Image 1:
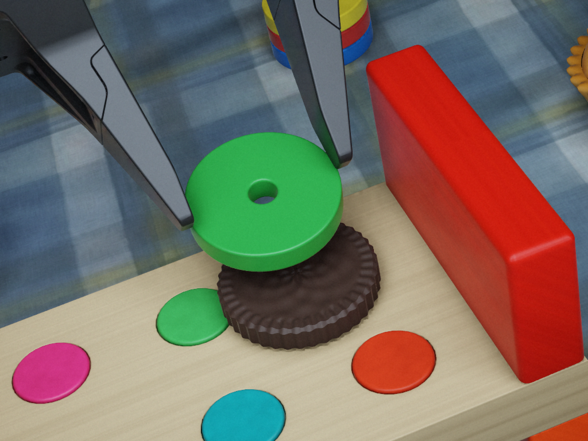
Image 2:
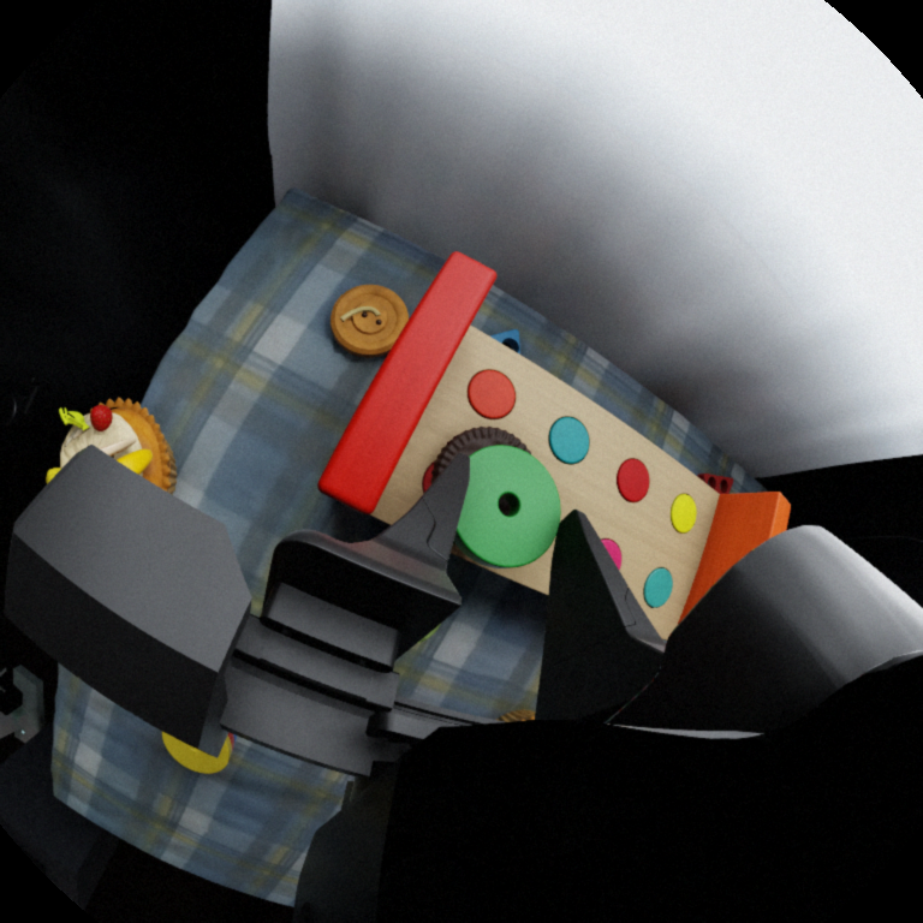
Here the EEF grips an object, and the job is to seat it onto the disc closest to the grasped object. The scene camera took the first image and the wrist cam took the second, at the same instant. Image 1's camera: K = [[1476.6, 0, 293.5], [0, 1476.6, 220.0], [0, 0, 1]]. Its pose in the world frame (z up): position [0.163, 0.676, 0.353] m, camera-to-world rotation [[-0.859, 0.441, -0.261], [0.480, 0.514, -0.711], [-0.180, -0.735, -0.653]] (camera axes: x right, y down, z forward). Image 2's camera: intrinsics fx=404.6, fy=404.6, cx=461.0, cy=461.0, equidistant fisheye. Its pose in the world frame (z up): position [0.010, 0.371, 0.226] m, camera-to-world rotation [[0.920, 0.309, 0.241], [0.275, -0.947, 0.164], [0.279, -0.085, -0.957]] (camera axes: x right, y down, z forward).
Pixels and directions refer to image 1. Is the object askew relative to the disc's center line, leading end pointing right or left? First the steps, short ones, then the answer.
Leading end at [265, 208]
10 mm back along its center line: [261, 186]
If it were straight, that would be at [258, 181]
The difference has a component of 1.7 px right
At about 3.7 px/mm, that's 1.7 / 3.7 = 0.5 mm
Its back end leans asin(0.5 / 10) = 3° that way, so its leading end points left
Answer: left
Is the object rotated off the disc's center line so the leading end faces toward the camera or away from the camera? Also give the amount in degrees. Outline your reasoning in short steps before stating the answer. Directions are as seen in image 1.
Leading end at [265, 208]
10 mm back along its center line: [261, 186]
If it were straight, that would be at [258, 181]
The difference has a component of 4.7 px toward the camera
At about 2.33 px/mm, that's 4.7 / 2.33 = 2.0 mm
Its back end leans asin(2.0 / 10) = 12° that way, so its leading end points away from the camera
Answer: away, 12°
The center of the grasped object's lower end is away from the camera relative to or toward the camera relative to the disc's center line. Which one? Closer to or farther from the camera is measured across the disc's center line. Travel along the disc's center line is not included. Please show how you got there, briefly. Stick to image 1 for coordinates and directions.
Image 1: leading end at [265, 208], disc at [295, 269]
Image 2: leading end at [499, 508], disc at [490, 482]
Let g be the gap along the axis, d the offset away from image 1's camera, and s the offset to the right in image 1
s ≈ -3.8 mm
In image 1 it looks 18.2 mm out along the axis: 0.74 g + 0.68 d = 18.2
In image 2 it looks 2.3 mm out along the axis: 0.35 g - 0.63 d - 0.7 s = 2.3
Solving: g = 15.9 mm, d = 9.4 mm
Answer: away
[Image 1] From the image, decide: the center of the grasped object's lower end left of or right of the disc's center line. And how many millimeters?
left, 3.8 mm
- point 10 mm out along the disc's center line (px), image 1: [288, 243]
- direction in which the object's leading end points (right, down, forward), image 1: [0.10, 0.60, 0.79]
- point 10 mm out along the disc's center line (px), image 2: [499, 481]
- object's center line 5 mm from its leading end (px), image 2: [505, 506]
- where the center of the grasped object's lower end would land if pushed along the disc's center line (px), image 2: [484, 507]
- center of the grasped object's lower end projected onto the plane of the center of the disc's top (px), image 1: [276, 250]
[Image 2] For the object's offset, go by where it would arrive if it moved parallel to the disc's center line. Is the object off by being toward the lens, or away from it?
Toward the lens, 2.6 mm.
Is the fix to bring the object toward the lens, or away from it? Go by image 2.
Away from the lens, 2.6 mm.
